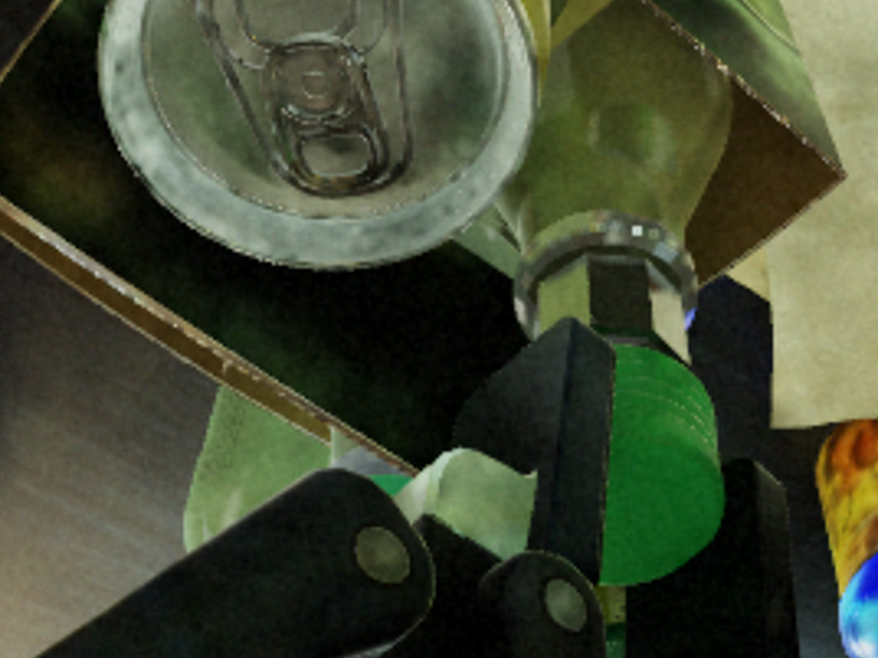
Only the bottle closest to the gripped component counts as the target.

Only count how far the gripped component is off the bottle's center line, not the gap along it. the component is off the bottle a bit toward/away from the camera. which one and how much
away, 4 mm

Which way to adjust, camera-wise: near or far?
Near.

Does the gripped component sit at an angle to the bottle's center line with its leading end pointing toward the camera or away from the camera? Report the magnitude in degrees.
away, 8 degrees

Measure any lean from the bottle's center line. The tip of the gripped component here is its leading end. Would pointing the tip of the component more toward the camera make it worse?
No
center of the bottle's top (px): [611, 383]
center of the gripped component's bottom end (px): [612, 419]
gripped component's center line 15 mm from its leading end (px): [617, 497]
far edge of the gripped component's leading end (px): [616, 494]
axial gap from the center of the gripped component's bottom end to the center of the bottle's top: 3 mm
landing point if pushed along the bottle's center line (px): [611, 404]
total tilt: 8 degrees
